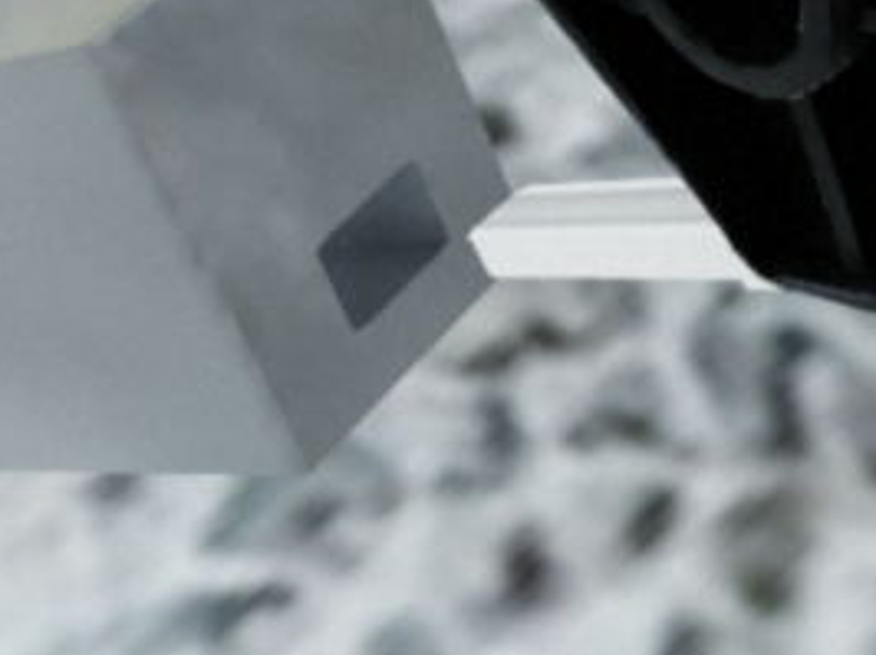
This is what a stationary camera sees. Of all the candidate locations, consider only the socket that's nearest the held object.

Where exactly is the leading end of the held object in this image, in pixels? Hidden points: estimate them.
(503, 231)

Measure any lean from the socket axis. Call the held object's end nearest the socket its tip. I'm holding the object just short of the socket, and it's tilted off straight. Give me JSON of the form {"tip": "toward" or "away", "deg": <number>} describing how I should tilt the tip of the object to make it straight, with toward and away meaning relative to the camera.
{"tip": "toward", "deg": 14}

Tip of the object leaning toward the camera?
No

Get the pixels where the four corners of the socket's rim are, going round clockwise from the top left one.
(314, 249), (413, 155), (451, 241), (355, 336)

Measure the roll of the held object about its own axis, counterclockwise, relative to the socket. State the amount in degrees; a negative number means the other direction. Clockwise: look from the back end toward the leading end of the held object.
2

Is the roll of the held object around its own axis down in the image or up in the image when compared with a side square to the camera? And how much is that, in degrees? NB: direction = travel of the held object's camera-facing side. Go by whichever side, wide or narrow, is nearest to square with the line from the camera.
Down, 34°

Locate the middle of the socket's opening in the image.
(384, 245)

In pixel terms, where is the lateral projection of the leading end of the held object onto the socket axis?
(532, 232)

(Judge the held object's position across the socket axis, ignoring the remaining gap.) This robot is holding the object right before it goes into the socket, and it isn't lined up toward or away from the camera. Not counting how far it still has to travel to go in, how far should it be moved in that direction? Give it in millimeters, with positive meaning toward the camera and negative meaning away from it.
-2.8 mm

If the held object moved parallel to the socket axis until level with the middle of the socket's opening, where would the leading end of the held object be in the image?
(355, 243)

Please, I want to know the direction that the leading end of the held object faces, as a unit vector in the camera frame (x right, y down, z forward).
[-0.50, -0.14, 0.85]

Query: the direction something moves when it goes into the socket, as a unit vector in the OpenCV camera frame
[-0.69, -0.06, 0.72]

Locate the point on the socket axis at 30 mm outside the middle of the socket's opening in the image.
(781, 211)

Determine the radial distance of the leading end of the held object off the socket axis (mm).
2.8 mm
